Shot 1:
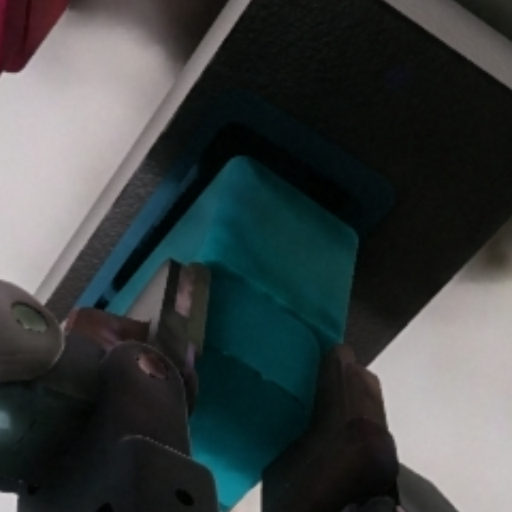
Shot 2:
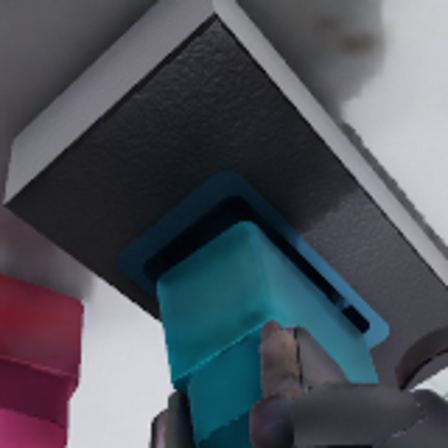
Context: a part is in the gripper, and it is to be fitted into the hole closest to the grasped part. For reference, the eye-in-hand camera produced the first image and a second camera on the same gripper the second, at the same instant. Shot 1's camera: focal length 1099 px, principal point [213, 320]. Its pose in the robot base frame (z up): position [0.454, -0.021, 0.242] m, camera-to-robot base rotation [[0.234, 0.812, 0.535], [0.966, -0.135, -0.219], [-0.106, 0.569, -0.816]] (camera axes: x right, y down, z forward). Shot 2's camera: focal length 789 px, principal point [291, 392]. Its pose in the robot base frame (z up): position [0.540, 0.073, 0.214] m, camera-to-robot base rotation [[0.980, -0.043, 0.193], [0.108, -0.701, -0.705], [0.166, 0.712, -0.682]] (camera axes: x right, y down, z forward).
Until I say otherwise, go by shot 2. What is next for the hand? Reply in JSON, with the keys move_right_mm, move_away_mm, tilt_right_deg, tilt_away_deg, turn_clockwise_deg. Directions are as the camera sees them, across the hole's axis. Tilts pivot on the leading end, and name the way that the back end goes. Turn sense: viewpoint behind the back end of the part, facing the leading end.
{"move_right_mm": -0.5, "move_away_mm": 0.6, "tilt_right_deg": -1, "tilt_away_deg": -4, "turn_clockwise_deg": -3}
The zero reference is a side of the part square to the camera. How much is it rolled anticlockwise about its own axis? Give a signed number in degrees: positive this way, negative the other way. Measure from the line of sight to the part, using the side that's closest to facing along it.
26
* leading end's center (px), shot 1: [215, 289]
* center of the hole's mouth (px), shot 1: [215, 272]
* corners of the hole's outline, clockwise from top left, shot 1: [229, 114], [371, 205], [202, 403], [75, 331]
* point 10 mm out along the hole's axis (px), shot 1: [210, 296]
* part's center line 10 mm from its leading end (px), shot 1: [207, 316]
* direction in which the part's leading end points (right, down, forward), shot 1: [0.17, -0.60, 0.78]
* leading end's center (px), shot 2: [267, 313]
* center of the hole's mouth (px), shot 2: [263, 300]
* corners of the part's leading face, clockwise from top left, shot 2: [150, 282], [246, 215], [369, 339], [284, 389]
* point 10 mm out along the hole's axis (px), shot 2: [268, 322]
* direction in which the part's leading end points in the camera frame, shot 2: [-0.19, -0.76, 0.62]
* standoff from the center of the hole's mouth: 7.0 mm
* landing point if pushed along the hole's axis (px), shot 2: [264, 298]
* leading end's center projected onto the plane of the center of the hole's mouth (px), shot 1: [218, 272]
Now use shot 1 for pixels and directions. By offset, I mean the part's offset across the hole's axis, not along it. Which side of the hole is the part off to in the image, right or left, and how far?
Right, 0.8 mm
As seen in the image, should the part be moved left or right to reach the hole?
Left
